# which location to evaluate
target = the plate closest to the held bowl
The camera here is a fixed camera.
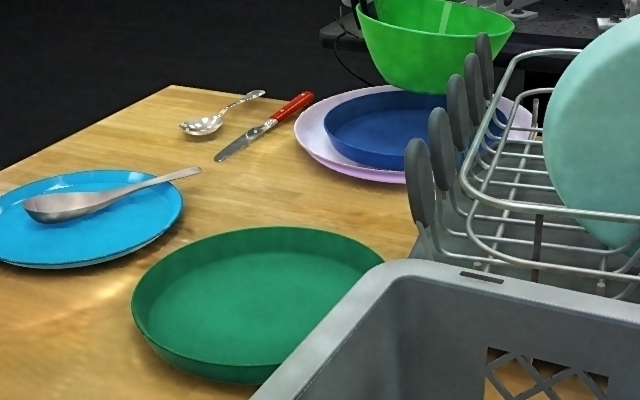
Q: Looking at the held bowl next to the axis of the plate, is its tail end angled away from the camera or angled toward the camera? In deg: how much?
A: 2° away

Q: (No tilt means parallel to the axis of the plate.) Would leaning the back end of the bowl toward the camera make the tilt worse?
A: No

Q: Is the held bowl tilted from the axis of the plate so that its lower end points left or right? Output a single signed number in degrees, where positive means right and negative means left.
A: -7

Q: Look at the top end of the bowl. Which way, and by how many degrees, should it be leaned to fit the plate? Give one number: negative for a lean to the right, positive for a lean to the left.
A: +7°

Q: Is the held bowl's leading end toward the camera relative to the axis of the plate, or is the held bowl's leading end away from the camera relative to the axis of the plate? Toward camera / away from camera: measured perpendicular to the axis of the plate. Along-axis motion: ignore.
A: Away

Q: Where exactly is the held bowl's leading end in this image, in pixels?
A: (425, 81)

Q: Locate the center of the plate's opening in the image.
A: (415, 120)

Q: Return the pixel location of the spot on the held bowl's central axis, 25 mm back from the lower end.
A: (428, 58)

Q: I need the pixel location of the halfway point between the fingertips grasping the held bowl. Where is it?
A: (368, 26)

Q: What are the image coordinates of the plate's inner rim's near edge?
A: (414, 155)

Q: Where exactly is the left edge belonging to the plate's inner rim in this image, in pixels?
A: (325, 120)

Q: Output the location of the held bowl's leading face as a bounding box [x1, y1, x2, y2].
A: [383, 69, 467, 95]

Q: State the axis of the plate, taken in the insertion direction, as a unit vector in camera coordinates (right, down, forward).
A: [0.04, 0.90, 0.43]

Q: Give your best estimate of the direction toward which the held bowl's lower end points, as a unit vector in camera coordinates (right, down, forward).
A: [-0.09, 0.91, 0.41]

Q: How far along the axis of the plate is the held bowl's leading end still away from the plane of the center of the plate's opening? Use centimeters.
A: 2.97 cm

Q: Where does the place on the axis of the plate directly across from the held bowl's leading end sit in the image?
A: (415, 92)

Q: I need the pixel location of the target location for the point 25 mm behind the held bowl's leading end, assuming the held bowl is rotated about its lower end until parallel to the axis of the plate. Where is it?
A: (425, 58)

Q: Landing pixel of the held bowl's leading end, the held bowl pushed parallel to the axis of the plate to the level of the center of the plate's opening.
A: (424, 109)
